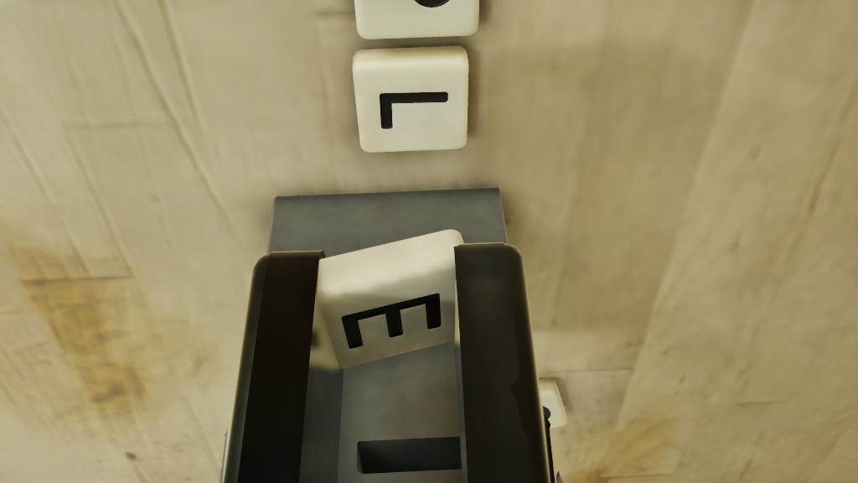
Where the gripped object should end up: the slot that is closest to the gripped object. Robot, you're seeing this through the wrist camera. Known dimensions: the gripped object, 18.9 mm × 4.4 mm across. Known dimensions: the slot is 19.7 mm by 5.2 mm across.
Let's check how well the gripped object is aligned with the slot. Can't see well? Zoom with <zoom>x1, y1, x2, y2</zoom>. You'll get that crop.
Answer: <zoom>170, 103, 550, 483</zoom>
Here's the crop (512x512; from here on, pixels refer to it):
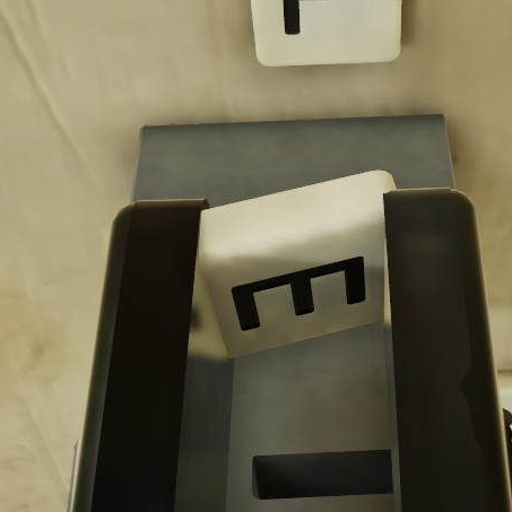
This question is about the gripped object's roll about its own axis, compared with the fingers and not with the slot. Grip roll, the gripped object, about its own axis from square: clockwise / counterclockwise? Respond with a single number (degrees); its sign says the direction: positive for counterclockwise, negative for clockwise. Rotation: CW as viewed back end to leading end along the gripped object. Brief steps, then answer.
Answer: Across its leading end, its midline runs from [200, 347] to [396, 298]
Square in the fingers, that would run from [198, 326] to [400, 318]
So it's rolled about 13° counterclockwise
So: 13
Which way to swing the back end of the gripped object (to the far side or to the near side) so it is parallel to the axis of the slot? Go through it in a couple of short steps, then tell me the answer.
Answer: Leading end at [299, 322]
10 mm back along its center line: [291, 269]
If it were straight, that would be at [293, 254]
The difference has a component of 14.7 px to the near side
At about 9.06 px/mm, that's 14.7 / 9.06 = 1.6 mm
Its back end leans asin(1.6 / 10) = 9° that way, so its leading end points to the far side
So: Far side
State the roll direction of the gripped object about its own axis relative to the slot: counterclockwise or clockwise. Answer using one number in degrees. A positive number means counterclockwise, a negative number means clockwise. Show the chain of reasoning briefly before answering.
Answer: Across its leading end, its midline runs from [200, 347] to [396, 298]
Matched to the slot, that would run from [198, 328] to [400, 316]
So it's rolled about 12° counterclockwise
So: 12
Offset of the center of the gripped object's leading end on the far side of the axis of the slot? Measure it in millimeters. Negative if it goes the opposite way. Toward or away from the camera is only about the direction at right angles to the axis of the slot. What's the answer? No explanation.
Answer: 3.3
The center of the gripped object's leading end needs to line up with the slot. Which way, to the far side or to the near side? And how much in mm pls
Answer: 3.3 mm to the near side
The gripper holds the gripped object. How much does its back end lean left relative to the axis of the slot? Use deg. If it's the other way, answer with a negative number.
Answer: 1
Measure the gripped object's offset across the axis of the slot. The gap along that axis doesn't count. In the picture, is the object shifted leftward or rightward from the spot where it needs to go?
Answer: It's shifted leftward.
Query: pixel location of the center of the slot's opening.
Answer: [343, 473]
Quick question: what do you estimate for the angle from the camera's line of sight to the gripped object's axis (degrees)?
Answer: 27
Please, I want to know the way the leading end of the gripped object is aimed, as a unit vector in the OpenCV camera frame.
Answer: [0.03, 0.56, 0.83]
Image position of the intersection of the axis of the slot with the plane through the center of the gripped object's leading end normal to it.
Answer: [338, 349]
